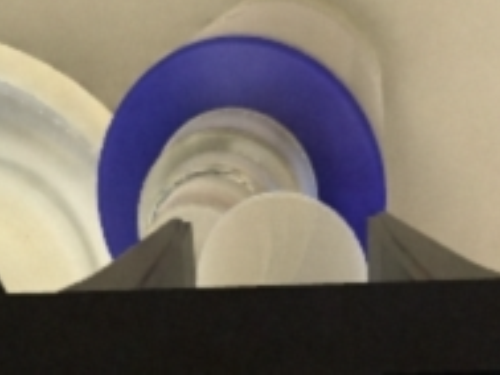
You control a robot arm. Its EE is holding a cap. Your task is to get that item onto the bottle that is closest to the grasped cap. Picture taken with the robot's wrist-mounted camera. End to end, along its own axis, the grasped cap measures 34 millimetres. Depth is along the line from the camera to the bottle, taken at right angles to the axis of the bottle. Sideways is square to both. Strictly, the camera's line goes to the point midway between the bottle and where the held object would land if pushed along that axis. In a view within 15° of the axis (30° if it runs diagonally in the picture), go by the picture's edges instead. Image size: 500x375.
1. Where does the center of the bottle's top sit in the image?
x=195, y=274

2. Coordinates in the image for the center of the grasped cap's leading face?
x=282, y=280

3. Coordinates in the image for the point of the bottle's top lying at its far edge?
x=171, y=341

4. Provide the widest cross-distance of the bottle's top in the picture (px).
143 px

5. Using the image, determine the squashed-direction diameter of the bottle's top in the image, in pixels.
127 px

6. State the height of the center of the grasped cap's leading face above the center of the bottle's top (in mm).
2.7 mm

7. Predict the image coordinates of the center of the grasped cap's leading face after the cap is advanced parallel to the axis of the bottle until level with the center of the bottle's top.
x=283, y=274

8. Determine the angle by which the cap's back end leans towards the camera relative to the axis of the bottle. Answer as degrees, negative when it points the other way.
-4

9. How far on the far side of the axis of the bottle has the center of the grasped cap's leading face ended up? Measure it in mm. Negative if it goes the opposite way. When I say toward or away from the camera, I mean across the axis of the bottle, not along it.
-4.6

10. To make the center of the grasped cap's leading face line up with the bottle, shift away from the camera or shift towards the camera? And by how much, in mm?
away, 4.6 mm

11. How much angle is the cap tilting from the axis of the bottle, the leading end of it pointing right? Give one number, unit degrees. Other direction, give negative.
-7
